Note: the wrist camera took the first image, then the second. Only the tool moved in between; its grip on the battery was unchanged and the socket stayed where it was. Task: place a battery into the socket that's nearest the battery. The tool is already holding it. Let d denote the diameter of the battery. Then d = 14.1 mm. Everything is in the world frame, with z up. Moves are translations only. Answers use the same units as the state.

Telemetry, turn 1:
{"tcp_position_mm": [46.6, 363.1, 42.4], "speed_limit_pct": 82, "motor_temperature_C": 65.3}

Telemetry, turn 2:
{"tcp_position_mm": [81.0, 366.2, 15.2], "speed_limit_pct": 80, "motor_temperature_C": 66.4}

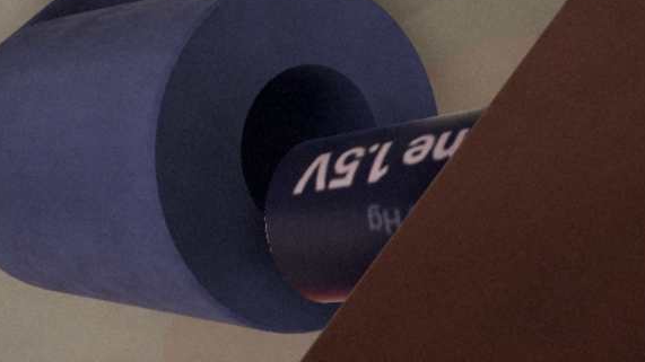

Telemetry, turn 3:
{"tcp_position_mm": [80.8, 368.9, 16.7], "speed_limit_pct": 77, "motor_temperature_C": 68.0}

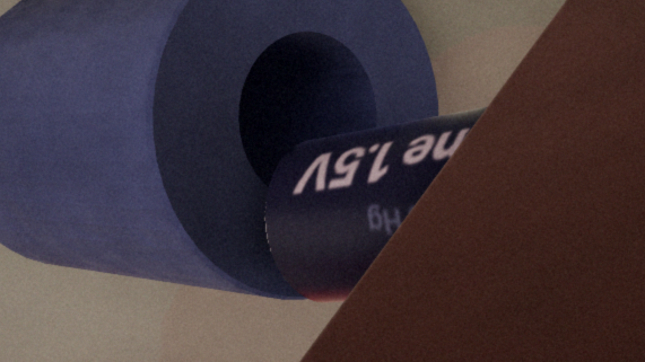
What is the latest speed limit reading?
77%
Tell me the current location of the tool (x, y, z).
[80.8, 368.9, 16.7]
